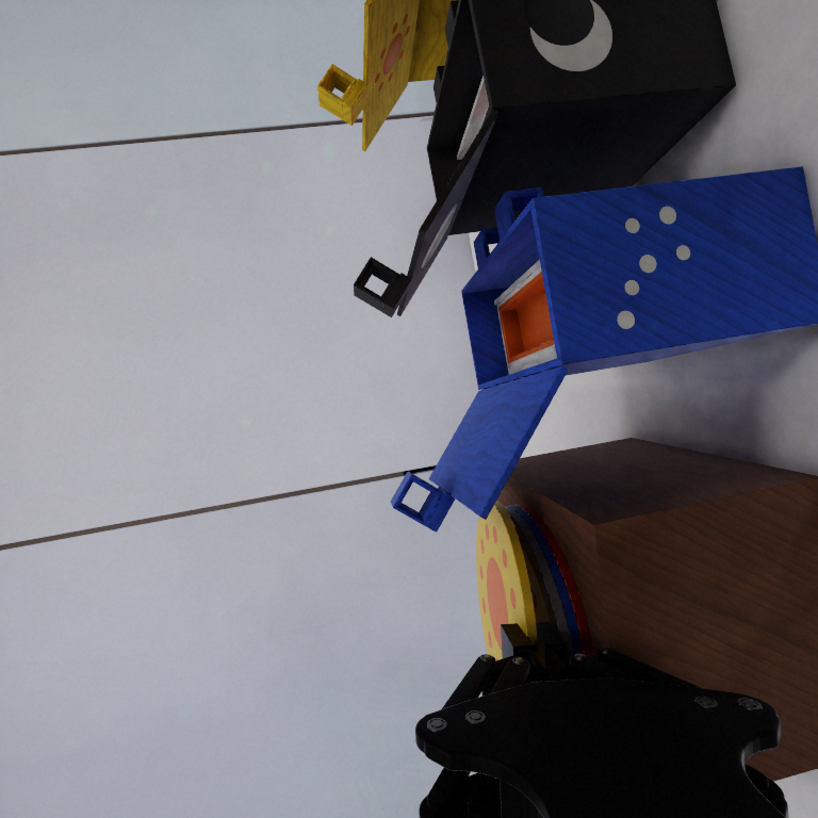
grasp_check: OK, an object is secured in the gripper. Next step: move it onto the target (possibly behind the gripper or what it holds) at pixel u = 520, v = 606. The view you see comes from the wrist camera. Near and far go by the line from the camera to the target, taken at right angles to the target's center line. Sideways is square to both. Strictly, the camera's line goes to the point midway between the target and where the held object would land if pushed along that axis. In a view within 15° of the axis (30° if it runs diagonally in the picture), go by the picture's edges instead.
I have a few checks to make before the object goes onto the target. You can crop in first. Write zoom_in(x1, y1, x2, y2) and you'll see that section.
zoom_in(320, 270, 800, 750)
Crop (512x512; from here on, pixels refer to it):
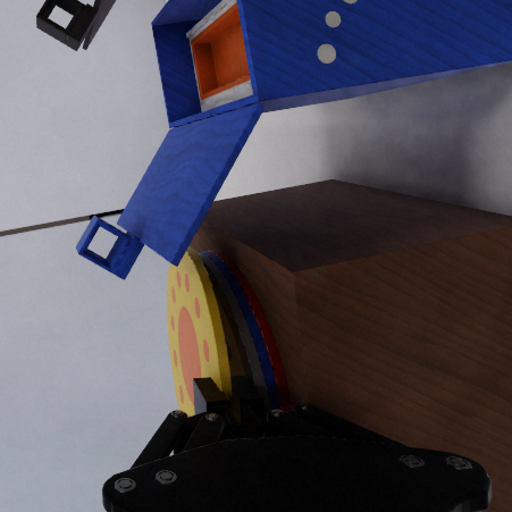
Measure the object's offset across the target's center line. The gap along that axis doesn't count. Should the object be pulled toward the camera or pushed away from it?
pushed
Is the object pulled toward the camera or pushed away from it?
pulled
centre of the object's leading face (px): (197, 354)
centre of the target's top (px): (213, 359)
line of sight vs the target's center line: 75°
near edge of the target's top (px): (246, 352)
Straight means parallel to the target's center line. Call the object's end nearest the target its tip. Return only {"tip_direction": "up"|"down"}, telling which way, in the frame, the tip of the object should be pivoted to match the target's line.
{"tip_direction": "up"}
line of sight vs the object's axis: 77°
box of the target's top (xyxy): [179, 254, 264, 482]
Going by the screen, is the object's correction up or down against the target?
The correction is down on the screen.
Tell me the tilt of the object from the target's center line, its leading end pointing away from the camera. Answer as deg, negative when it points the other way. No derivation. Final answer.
0
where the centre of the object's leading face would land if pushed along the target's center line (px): (214, 350)
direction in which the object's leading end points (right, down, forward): [1.00, -0.04, 0.06]
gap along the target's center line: 7.5 mm
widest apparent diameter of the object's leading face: 236 px
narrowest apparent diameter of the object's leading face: 50 px
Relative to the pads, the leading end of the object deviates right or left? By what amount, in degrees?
Hard to tell from this view: somewhere between 73° right and 103° right. I'd look again from closer, or from another side.
